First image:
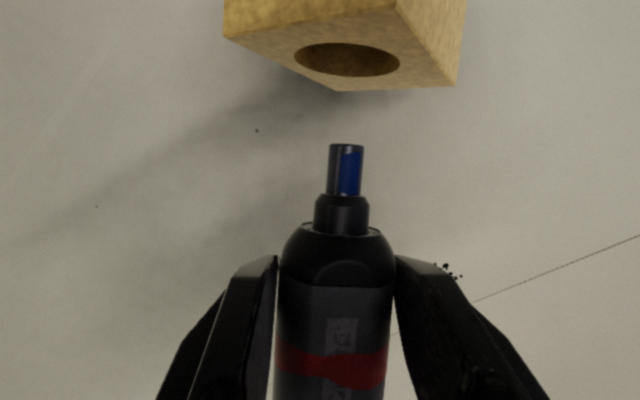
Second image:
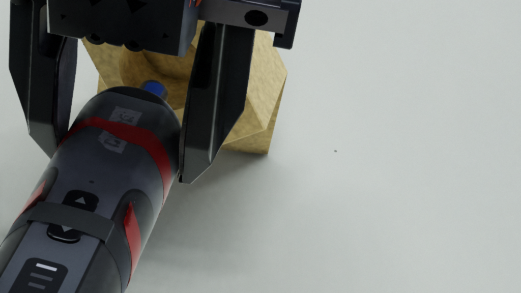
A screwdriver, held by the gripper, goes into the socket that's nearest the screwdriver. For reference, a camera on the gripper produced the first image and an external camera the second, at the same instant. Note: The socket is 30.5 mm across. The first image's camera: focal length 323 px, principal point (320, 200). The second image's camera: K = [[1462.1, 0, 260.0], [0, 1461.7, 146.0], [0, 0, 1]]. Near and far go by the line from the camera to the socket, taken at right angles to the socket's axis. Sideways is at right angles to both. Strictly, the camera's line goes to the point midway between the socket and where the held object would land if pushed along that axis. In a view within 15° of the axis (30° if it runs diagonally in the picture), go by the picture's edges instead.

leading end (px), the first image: (346, 144)
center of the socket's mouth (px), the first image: (346, 62)
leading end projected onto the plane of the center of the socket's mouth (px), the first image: (355, 60)
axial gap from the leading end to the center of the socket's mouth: 24 mm
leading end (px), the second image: (153, 93)
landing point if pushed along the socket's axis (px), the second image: (169, 64)
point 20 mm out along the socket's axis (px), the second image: (148, 95)
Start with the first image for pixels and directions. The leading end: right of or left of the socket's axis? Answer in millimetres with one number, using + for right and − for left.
2
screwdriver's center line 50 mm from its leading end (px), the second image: (116, 164)
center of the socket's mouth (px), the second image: (162, 70)
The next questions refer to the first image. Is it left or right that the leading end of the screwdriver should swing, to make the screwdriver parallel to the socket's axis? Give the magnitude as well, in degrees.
right, 1 deg
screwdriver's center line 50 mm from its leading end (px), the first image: (333, 309)
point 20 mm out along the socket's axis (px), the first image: (339, 132)
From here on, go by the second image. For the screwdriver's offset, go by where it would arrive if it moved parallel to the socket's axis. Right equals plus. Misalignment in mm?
1 mm
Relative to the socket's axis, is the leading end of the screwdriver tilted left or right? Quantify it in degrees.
left, 1 deg
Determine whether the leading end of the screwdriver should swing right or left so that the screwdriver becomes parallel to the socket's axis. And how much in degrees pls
right, 1 deg
